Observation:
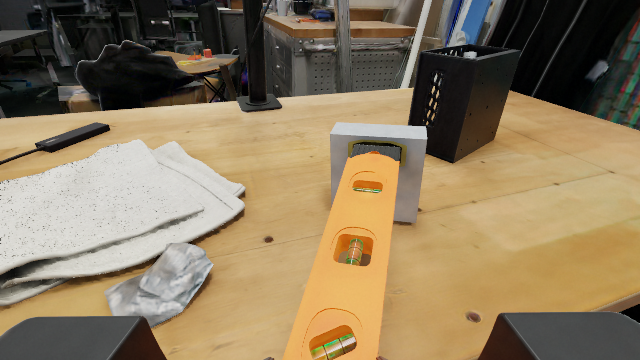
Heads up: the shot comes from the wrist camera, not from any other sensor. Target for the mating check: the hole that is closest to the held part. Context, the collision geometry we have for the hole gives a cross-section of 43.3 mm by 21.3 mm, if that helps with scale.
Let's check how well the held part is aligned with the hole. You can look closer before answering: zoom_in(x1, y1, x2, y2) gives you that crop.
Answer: zoom_in(280, 70, 500, 290)
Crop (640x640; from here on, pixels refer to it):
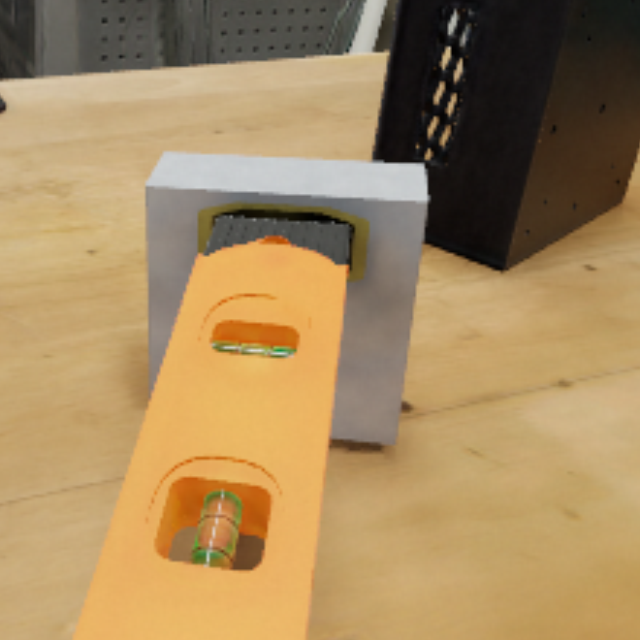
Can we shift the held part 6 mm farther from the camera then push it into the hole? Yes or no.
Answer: No. Swing the held part's back end 10° closer to the camera, pivoting on its leading end. Then make that move, and push it straight in.
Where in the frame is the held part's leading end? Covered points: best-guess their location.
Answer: [282, 230]
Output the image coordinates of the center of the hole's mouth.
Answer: [280, 243]
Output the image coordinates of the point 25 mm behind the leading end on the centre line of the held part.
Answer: [272, 279]
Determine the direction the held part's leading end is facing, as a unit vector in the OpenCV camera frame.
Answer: [0.25, -0.62, 0.75]
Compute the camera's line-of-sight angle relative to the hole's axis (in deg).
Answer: 25
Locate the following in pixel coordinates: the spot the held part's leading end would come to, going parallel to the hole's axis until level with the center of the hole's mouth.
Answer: [283, 225]
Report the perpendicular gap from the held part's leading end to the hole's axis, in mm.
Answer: 6
